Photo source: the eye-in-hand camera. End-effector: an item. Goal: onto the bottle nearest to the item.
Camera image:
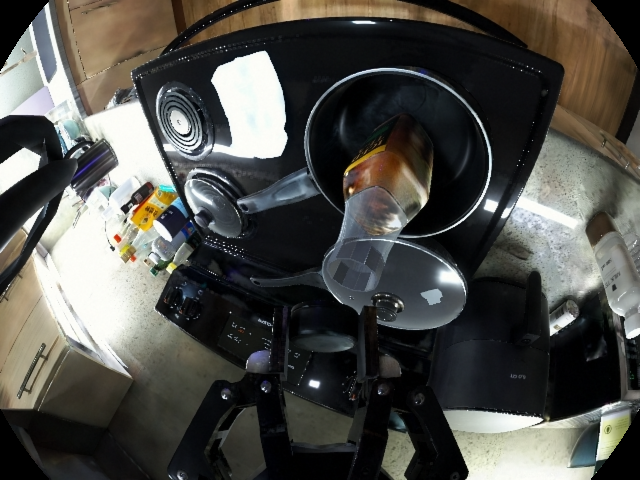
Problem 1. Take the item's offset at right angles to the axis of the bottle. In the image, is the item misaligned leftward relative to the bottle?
Yes
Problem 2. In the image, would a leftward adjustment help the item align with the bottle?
No
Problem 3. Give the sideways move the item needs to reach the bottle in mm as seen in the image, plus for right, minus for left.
+6 mm
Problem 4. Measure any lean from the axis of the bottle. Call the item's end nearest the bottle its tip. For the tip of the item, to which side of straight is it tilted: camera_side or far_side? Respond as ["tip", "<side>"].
["tip", "far_side"]
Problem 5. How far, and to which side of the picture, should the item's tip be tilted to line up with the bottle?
20° to the right
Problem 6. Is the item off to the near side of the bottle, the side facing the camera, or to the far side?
far
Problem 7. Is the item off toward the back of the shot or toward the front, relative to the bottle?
Toward the back
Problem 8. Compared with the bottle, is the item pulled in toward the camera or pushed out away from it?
Pushed out
